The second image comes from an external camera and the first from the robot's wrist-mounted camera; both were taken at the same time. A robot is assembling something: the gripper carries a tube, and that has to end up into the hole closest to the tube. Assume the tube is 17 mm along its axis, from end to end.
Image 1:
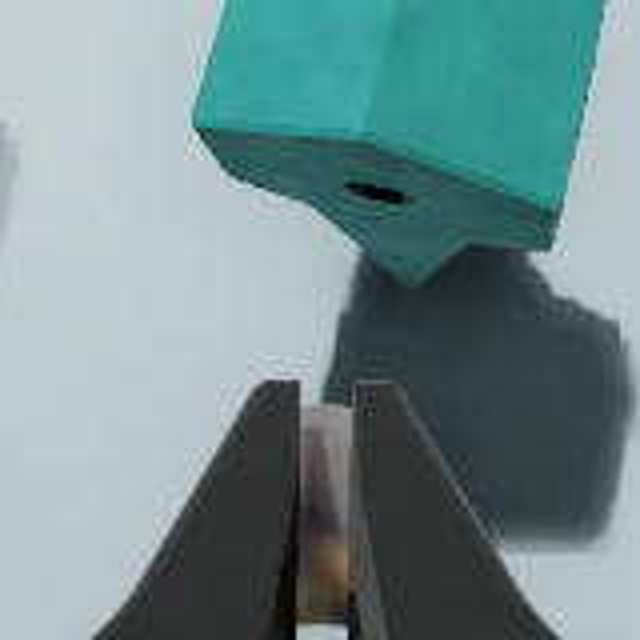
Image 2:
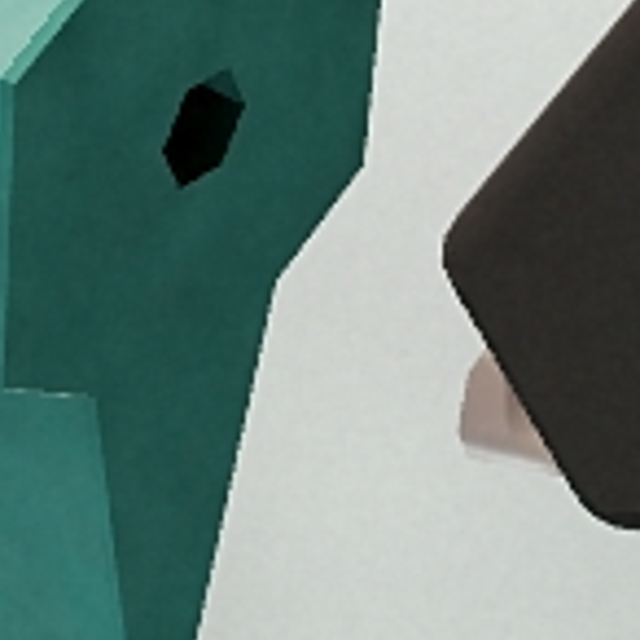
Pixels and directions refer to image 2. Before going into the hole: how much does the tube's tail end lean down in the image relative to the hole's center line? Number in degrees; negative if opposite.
-15

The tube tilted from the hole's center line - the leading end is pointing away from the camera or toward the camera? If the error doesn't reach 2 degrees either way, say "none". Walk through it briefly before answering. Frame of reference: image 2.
If it were straight, the tube would be seen about 65° from end-on
It's seen about 73° from end-on
Its tail end leans 73 - 65 = 8° away from the camera, so its leading end points toward the camera
Answer: Toward

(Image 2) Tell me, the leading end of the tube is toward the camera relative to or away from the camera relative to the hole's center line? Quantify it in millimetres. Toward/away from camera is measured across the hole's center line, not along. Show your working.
Image 2: leading end at [477, 401], hole at [204, 128]
Image 1: leading end at [326, 410], hole at [378, 193]
Let g be the gap along the axis, d the offset away from image 2's camera, and s the offset downward in image 2
s ≈ 5.6 mm
In image 2 it looks 15.9 mm out along the axis: 0.86 g + 0.52 d - 0.01 s = 15.9
In image 1 it looks 0.6 mm across the axis (right is positive): 0.87 d - 0.5 s = 0.6
Solving: g = 16.2 mm, d = 3.9 mm
Answer: Away, 3.9 mm

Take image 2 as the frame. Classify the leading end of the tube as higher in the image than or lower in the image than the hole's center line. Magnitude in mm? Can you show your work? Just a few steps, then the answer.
Leading end at [477, 401], hole at [204, 128]
Gap along the axis ≈ 16.3 mm
Pushed straight in, it lands at [190, 258]
Its miss has a component of 122.9 px down in the image
Scale that way ≈ 22.0 px/mm
Offset = 122.9 / 22.0 = 5.6 mm
Answer: Lower, 5.6 mm
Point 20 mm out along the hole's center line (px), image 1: [306, 453]
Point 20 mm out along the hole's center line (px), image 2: [572, 302]
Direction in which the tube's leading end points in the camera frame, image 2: [-0.90, -0.17, 0.41]
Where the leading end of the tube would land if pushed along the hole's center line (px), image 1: [381, 212]
